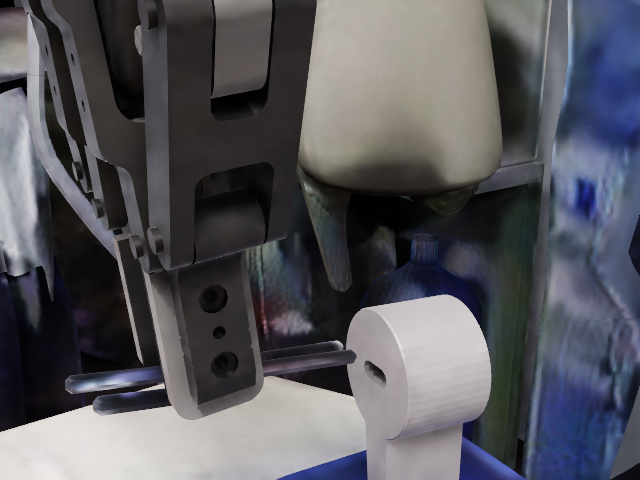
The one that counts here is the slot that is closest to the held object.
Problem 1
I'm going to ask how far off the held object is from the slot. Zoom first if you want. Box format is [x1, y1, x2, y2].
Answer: [200, 250, 430, 480]
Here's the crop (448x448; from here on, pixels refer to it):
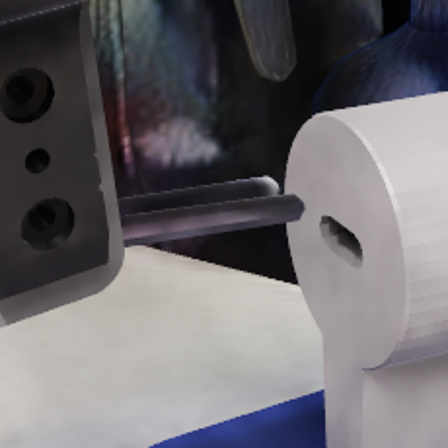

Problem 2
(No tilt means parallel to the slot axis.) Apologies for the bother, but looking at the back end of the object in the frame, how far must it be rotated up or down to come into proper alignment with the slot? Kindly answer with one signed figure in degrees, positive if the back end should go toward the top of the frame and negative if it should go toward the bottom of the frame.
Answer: -2°

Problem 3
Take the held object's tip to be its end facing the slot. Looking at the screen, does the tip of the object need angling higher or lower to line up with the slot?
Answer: Higher

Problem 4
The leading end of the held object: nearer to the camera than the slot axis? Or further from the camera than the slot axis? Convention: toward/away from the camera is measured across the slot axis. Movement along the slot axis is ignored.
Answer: nearer
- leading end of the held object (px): [289, 197]
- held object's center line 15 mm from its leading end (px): [191, 211]
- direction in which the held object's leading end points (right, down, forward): [0.91, -0.08, 0.41]
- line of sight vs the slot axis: 64 deg
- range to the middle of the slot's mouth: 23.8 cm
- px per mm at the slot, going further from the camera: 3.0

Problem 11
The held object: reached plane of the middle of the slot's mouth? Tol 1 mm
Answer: no
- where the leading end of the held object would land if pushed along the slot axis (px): [342, 187]
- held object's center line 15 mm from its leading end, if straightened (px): [191, 215]
